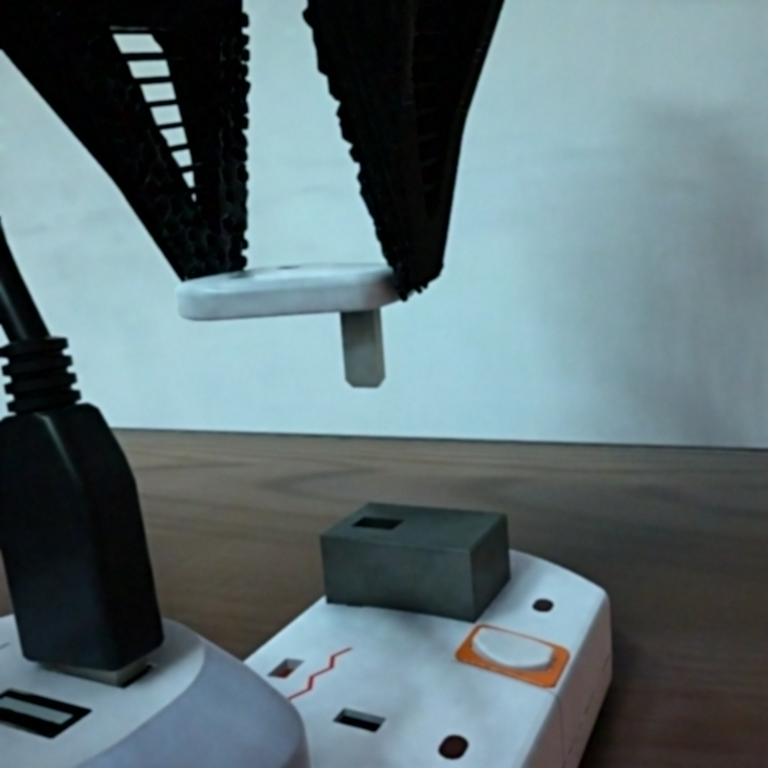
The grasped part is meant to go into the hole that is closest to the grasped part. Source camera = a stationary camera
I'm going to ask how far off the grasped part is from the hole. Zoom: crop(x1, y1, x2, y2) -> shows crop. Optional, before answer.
crop(180, 200, 650, 670)
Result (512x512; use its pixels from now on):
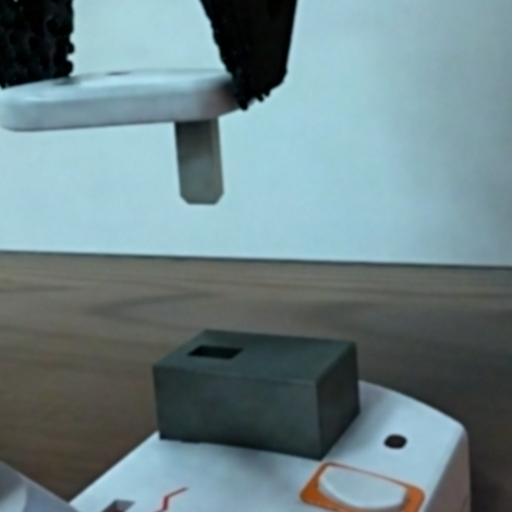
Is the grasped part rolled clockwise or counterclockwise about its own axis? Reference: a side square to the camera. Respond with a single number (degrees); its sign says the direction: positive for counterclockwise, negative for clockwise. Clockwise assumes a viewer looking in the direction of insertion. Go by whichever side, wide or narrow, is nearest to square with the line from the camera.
-26
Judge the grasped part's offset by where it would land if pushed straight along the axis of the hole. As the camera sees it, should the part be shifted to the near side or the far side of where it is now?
the far side
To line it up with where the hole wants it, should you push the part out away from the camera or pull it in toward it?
Push out
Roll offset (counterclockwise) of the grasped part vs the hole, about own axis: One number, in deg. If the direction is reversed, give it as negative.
3
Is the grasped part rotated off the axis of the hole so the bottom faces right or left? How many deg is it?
0°
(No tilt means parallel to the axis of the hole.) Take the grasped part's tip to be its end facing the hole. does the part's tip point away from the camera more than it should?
yes
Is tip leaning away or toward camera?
away
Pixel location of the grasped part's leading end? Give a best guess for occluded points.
(202, 203)
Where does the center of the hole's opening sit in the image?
(215, 352)
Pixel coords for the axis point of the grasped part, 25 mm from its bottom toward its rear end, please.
(192, 76)
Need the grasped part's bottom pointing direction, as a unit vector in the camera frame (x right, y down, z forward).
[0.07, 0.97, 0.22]
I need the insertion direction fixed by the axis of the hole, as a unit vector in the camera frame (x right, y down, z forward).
[0.08, 0.98, 0.16]
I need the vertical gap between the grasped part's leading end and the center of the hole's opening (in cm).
3.38 cm
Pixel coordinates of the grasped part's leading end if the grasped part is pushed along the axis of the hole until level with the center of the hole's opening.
(216, 366)
